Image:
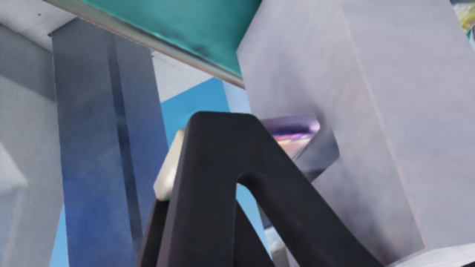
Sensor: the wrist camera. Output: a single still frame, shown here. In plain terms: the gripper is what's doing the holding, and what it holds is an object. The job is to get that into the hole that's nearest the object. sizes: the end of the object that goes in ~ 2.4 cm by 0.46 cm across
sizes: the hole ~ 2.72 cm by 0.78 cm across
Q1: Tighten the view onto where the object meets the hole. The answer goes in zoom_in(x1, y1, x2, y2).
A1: zoom_in(120, 7, 380, 267)
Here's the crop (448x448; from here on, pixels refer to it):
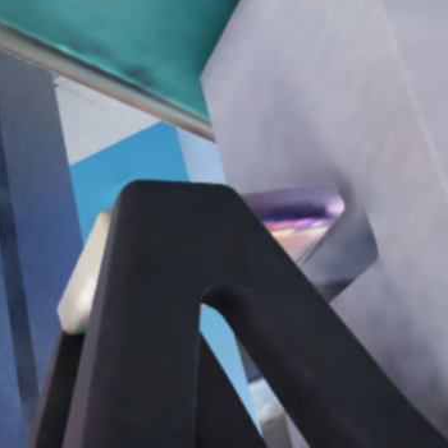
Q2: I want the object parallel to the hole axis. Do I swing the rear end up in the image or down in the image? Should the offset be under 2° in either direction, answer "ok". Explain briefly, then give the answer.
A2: Leading end at [303, 241]
30 mm back along its center line: [105, 274]
If it were straight, that would be at [94, 254]
The difference has a component of 20.6 px down in the image
At about 7.95 px/mm, that's 20.6 / 7.95 = 2.6 mm
Its rear end leans asin(2.6 / 30) = 5° that way, so its leading end points up in the image
Answer: up
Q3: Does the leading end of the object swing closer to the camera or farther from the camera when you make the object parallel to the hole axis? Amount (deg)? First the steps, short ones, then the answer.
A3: If it were straight, the object would be seen about 62° from end-on
It's seen about 56° from end-on
Its rear end leans 62 - 56 = 6° closer to the camera, so its leading end points farther from the camera
Answer: 6° closer
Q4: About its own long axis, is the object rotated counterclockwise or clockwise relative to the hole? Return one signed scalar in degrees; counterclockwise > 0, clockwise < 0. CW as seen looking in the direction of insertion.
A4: 6
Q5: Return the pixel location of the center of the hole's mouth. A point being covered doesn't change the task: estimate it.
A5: [327, 272]
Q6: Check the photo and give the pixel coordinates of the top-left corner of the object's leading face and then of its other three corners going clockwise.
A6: [335, 178], [350, 207], [275, 297], [264, 271]
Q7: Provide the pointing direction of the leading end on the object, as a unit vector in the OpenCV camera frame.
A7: [0.87, -0.12, 0.47]
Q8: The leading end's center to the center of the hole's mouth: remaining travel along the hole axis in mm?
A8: 3.5 mm
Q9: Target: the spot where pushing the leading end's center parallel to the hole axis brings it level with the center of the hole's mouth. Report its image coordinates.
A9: [325, 240]
